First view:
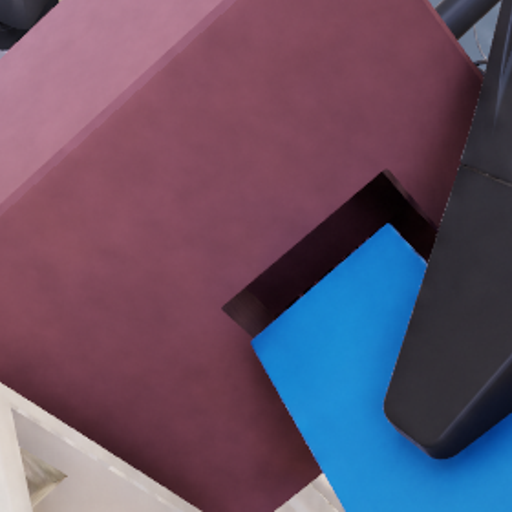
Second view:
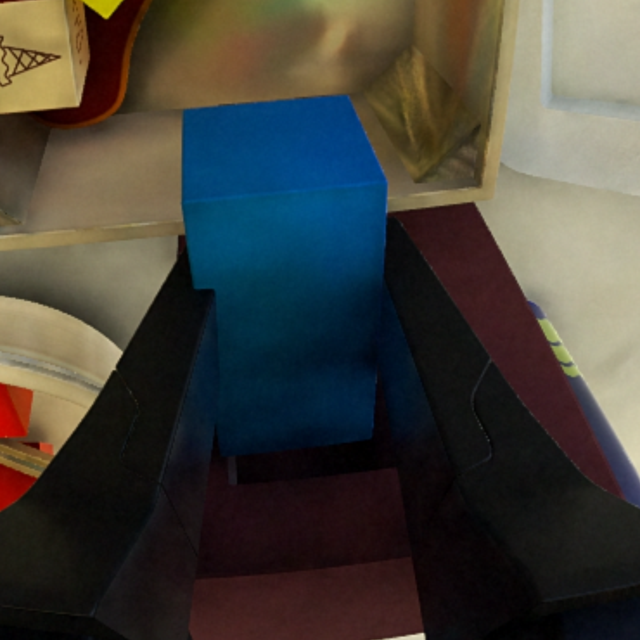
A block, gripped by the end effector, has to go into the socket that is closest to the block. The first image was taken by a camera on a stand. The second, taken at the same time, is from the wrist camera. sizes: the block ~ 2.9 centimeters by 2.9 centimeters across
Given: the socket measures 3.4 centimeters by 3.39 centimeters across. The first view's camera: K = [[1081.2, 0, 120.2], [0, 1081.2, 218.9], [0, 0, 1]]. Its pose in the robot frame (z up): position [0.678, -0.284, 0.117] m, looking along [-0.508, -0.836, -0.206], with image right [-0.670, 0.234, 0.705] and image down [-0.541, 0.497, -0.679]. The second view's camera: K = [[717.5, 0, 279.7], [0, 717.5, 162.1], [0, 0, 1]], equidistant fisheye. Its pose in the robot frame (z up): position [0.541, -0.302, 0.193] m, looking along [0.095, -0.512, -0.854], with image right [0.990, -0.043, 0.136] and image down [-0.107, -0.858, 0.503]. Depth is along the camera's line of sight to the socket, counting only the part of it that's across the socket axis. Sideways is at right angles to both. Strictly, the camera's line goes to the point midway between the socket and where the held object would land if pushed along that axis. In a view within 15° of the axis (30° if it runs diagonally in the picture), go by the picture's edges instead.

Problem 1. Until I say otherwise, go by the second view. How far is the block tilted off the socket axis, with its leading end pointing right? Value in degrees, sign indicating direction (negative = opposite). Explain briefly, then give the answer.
Leading end at (288, 394)
50 mm back along its center line: (277, 188)
If it were straight, that would be at (276, 188)
The difference has a component of 0.4 px right
At about 6.23 px/mm, that's 0.4 / 6.23 = 0.1 mm
Its tail end leans asin(0.1 / 50) = 0° that way
=> 0
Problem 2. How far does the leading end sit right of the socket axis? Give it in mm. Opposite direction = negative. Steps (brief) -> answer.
Leading end at (288, 394), socket at (308, 409)
Gap along the axis ≈ 2.7 mm
Pushed straight in, it lands at (288, 402)
Its miss has a component of 19.7 px left
Scale that way ≈ 4.88 px/mm
Offset = 19.7 / 4.88 = 4.0 mm
=> -4.0
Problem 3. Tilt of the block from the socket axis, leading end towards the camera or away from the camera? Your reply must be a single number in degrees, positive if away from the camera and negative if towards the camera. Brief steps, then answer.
If it were straight, the block would be seen about 41° from end-on
It's seen about 41° from end-on
Its tail end leans 41 - 41 = 0°
=> 0
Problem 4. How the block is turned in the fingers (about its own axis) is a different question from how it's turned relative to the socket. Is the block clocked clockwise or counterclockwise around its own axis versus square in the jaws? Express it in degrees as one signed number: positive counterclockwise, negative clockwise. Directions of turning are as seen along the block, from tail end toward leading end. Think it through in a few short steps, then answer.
Across its leading end, its midline runs from (217, 401) to (358, 385)
Square in the fingers, that would run from (217, 395) to (359, 391)
So it's rolled about 6° counterclockwise
=> +6
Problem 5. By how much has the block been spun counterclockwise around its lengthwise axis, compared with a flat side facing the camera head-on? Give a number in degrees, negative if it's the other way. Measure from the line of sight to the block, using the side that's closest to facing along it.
+5
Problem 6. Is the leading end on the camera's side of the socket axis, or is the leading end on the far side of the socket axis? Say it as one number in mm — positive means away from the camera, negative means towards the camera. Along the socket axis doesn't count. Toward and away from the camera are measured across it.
+2.2
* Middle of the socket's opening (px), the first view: (358, 297)
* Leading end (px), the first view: (366, 328)
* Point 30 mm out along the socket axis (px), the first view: (447, 415)
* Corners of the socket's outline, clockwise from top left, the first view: (220, 308), (386, 167), (488, 286), (333, 411)
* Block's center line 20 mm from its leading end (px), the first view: (422, 406)
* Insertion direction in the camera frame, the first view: [-0.23, -0.50, 0.84]
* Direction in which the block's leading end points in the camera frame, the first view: [-0.23, -0.50, 0.84]
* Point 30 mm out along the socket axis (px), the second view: (305, 302)
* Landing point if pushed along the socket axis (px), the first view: (359, 319)
